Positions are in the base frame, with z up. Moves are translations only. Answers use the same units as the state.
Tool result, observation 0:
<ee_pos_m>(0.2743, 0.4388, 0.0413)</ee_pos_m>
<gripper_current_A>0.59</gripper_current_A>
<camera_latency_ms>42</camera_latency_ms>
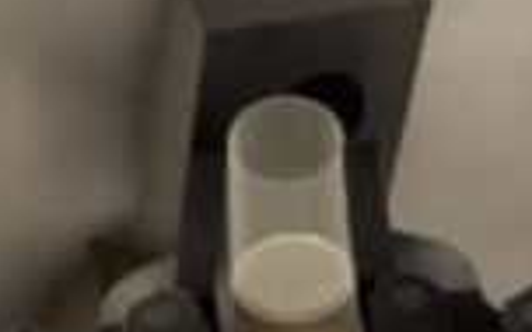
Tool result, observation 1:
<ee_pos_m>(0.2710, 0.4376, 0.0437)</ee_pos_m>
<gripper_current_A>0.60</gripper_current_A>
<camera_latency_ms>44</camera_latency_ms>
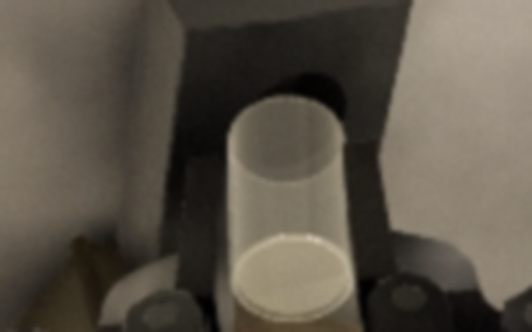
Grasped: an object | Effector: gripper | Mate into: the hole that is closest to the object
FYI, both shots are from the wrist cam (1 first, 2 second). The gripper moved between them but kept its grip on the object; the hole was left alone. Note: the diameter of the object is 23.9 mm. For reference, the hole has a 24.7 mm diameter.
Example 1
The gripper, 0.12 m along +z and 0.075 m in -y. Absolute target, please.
(0.2710, 0.3626, 0.1637)
